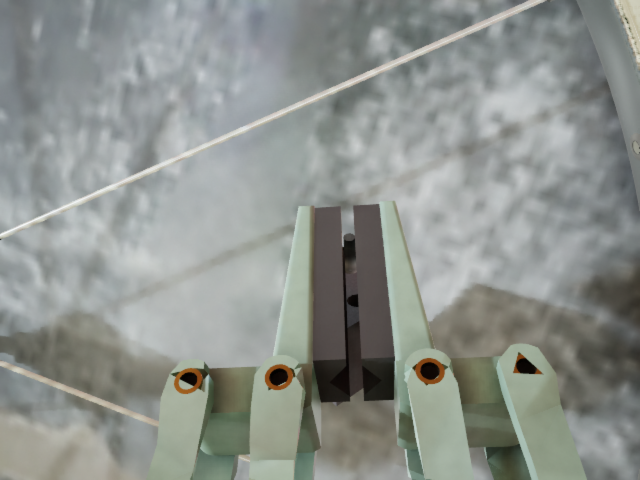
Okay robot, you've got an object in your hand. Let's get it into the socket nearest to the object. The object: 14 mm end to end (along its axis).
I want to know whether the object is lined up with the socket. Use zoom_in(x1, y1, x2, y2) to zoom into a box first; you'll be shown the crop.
zoom_in(290, 200, 430, 340)
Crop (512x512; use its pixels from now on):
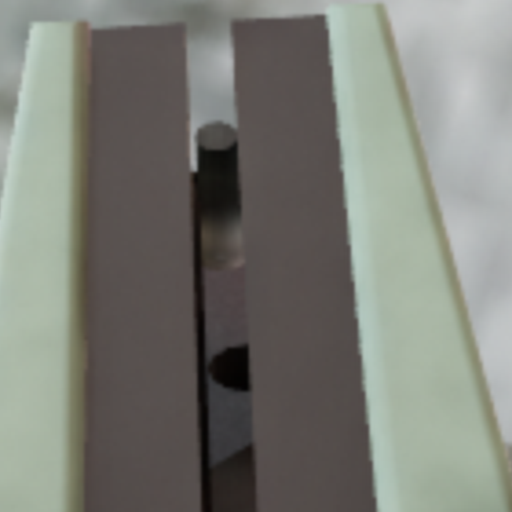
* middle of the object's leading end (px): (222, 251)
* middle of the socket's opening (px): (247, 367)
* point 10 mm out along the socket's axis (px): (243, 273)
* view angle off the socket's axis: 54°
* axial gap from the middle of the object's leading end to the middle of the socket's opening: 11 mm
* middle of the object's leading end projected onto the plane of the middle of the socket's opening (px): (227, 353)
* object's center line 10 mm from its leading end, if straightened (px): (217, 152)
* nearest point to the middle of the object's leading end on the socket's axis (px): (243, 265)
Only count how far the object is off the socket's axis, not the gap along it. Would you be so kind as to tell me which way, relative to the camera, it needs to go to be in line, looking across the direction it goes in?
Toward the camera
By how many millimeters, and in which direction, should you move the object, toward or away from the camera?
2 mm toward the camera
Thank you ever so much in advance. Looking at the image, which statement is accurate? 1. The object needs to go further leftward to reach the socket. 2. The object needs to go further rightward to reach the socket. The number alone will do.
2
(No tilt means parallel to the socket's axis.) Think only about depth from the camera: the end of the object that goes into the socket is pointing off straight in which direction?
Away from the camera
